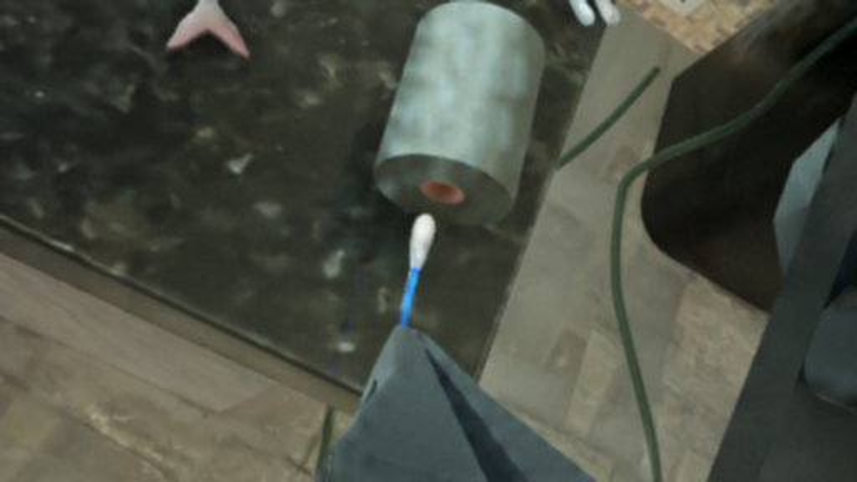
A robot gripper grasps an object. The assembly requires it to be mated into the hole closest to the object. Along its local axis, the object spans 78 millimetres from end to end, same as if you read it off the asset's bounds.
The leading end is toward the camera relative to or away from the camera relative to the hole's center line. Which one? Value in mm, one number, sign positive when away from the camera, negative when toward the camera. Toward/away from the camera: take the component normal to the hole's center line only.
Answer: 4.4
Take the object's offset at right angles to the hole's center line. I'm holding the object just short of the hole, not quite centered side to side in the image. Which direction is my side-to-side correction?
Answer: Rightward.
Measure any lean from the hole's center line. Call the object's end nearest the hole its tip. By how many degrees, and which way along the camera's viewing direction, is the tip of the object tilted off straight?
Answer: 9° away from the camera
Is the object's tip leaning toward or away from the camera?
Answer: It's leaning away from the camera.
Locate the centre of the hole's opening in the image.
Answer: [442, 192]
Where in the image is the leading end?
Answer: [426, 216]
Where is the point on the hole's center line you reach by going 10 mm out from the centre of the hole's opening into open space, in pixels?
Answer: [433, 226]
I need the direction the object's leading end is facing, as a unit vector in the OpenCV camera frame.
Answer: [0.18, -0.84, 0.50]
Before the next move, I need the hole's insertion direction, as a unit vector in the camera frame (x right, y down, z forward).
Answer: [0.24, -0.90, 0.37]
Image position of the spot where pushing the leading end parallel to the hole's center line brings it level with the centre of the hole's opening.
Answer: [431, 197]
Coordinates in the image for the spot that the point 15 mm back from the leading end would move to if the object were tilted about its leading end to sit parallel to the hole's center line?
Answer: [413, 267]
